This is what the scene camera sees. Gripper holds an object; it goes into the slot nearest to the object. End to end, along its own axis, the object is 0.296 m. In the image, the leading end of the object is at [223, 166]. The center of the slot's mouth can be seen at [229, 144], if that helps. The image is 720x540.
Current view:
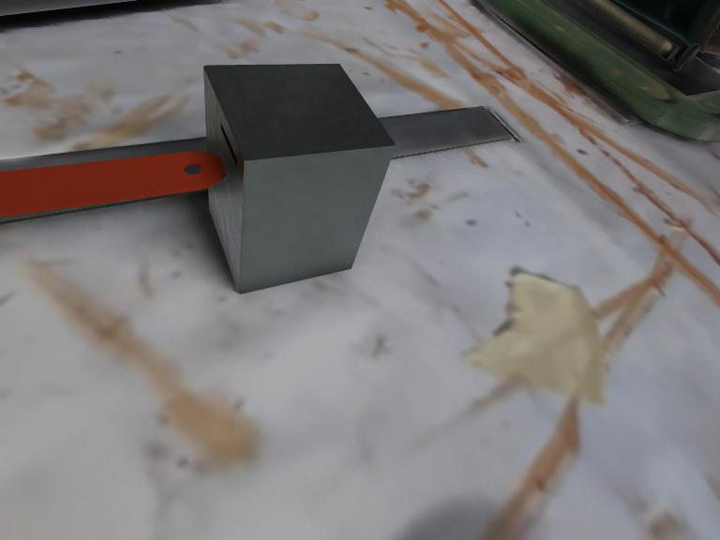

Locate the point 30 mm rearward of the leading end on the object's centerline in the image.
[82, 183]
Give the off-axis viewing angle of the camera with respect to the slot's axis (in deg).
78 degrees
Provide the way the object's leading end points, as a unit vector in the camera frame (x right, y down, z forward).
[0.92, -0.20, 0.34]
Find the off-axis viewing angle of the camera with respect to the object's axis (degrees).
84 degrees
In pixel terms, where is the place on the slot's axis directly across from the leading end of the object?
[221, 145]
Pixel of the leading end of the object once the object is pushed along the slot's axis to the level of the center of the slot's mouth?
[230, 165]
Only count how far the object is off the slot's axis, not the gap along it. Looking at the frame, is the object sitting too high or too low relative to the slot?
Too low
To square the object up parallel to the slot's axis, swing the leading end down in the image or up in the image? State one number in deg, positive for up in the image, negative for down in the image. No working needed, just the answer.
-1
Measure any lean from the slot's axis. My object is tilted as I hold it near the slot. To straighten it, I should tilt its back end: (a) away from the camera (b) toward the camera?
b
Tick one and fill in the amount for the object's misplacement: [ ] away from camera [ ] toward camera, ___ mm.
Away from camera, 2.7 mm
